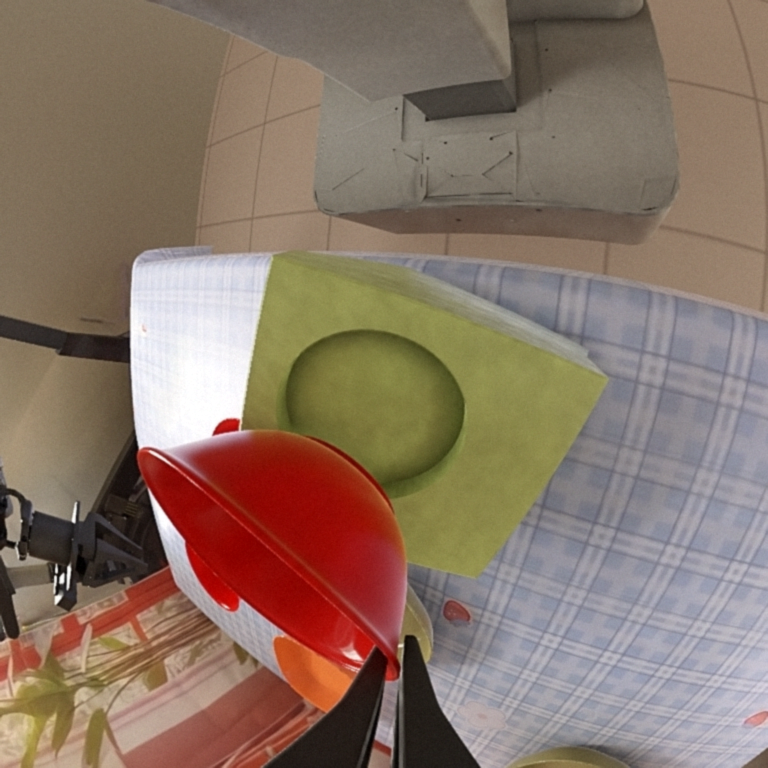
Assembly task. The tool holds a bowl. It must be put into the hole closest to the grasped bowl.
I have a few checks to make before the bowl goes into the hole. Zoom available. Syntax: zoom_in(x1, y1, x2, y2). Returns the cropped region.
zoom_in(230, 250, 640, 660)
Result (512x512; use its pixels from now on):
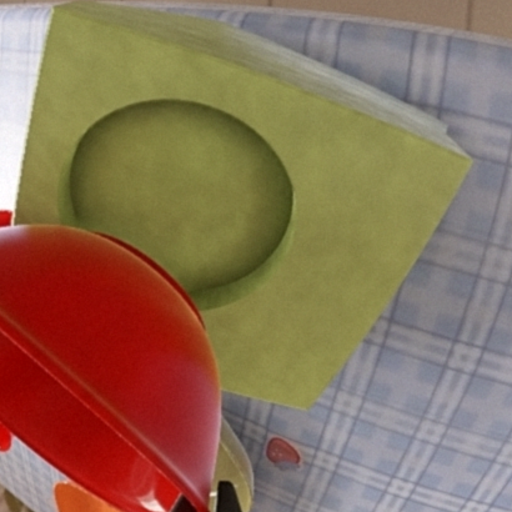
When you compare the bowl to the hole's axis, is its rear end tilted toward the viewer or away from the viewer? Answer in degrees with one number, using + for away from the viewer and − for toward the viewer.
18
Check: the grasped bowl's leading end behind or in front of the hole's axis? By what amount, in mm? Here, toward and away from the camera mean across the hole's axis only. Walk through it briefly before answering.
Leading end at (129,302), hole at (172,218)
Gap along the axis ≈ 21.8 mm
Pushed straight in, it lands at (143,262)
Its miss has a component of 51.2 px away from the viewer
Scale that way ≈ 2.47 px/mm
Offset = 51.2 / 2.47 = 20.7 mm
=> 20.7 mm behind
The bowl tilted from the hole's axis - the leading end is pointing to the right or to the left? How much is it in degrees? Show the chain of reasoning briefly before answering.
Leading end at (129,302)
30 mm back along its center line: (67,371)
If it were straight, that would be at (105,373)
The difference has a component of 37.9 px to the left
At about 3.72 px/mm, that's 37.9 / 3.72 = 10.2 mm
Its rear end leans asin(10.2 / 30) = 20° that way, so its leading end points to the right
=> 20 deg right
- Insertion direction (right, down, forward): [0.11, -0.40, 0.91]
